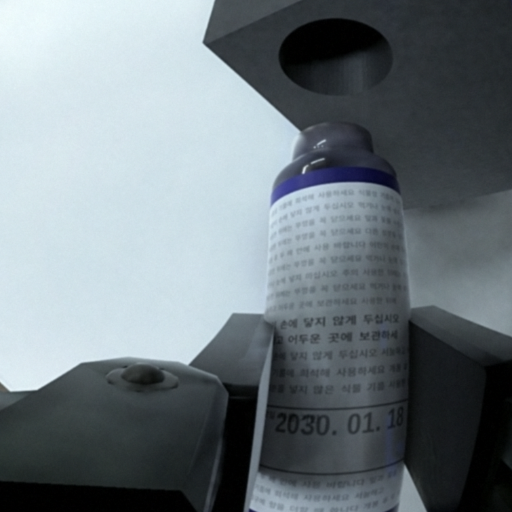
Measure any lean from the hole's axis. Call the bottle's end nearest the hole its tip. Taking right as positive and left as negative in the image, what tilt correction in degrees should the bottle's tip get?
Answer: 8°
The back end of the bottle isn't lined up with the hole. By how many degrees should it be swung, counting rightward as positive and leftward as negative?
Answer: -8°
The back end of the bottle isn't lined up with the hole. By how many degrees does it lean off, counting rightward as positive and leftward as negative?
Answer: +8°
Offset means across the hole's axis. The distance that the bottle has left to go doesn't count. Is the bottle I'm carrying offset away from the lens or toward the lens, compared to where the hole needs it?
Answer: It's offset away from the lens.
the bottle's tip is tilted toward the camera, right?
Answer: no
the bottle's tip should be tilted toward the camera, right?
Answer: yes
